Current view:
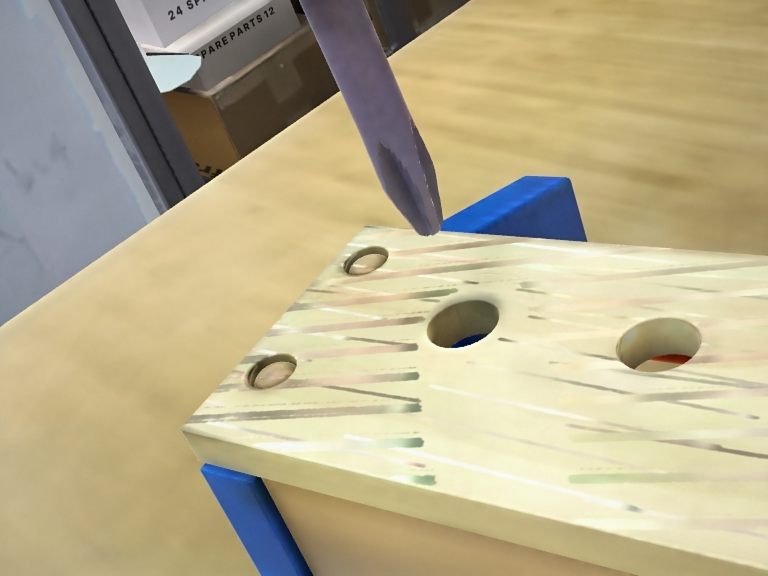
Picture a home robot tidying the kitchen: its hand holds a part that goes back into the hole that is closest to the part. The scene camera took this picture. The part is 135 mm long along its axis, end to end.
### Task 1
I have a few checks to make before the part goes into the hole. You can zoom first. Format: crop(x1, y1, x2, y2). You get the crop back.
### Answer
crop(300, 70, 650, 420)
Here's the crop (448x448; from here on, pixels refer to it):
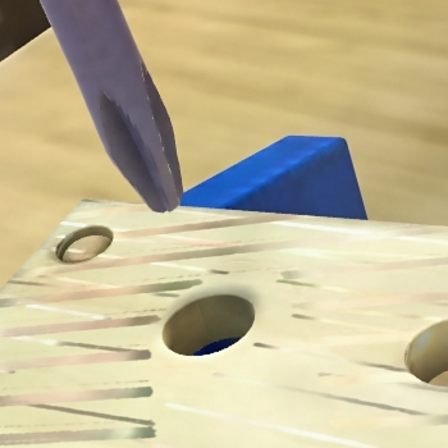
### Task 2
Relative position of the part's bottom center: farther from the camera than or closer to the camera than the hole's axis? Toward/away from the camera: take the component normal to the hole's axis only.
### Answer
Closer
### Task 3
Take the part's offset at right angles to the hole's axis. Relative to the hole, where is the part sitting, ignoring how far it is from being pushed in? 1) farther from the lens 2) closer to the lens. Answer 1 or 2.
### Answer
2
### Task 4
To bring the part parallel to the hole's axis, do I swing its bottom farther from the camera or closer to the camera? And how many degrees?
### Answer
Closer, 1 degree
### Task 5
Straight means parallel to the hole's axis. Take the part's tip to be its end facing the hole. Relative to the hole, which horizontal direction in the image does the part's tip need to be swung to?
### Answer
Left
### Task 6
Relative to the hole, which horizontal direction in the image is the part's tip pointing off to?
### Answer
Right
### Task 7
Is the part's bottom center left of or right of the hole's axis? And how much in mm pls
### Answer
Right, 0.4 mm
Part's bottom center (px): [168, 205]
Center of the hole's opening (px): [208, 323]
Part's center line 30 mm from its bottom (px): [91, 28]
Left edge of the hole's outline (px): [163, 339]
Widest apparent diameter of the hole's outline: 95 px
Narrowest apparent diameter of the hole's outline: 55 px
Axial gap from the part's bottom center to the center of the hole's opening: 23.8 mm
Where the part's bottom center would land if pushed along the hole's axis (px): [213, 331]
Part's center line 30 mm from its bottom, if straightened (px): [103, 22]
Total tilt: 3 degrees
